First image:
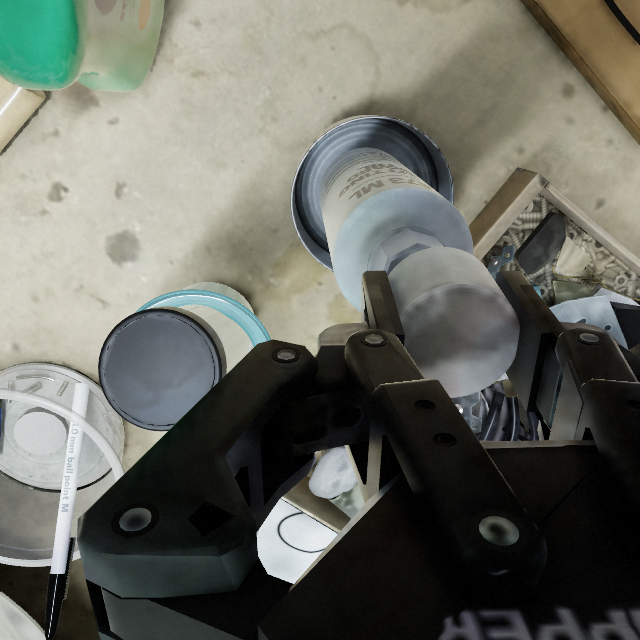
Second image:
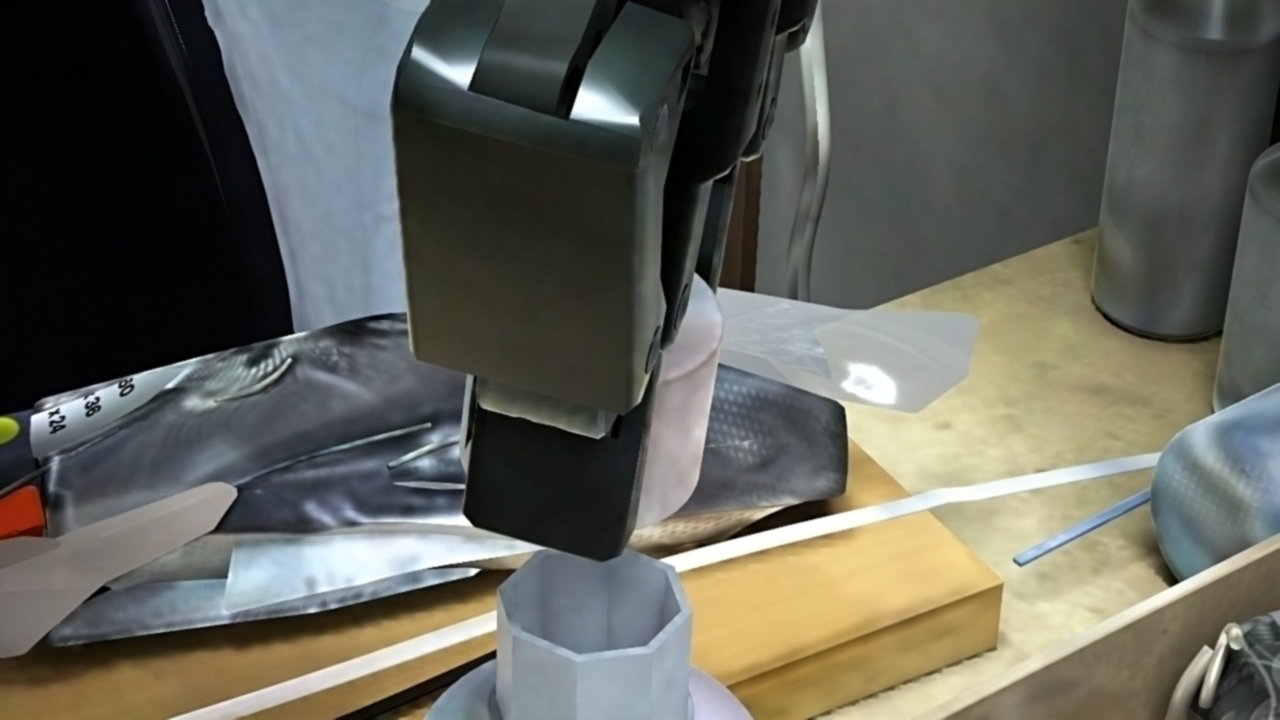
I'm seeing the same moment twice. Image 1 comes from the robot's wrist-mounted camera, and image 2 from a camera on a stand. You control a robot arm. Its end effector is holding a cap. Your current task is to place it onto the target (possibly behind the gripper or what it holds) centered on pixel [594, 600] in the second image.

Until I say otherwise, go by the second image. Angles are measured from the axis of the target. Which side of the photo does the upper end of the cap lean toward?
The right.
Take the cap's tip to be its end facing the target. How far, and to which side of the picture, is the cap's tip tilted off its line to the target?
5° to the left
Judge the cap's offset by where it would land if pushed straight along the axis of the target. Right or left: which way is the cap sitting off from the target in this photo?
left
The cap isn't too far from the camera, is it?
Yes, it is.
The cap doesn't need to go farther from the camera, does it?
No, it doesn't.
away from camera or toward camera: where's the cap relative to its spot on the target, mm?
away from camera, 1 mm
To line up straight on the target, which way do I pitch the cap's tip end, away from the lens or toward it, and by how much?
Toward the lens, 3°
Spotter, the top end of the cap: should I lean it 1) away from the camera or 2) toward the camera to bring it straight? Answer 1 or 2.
1
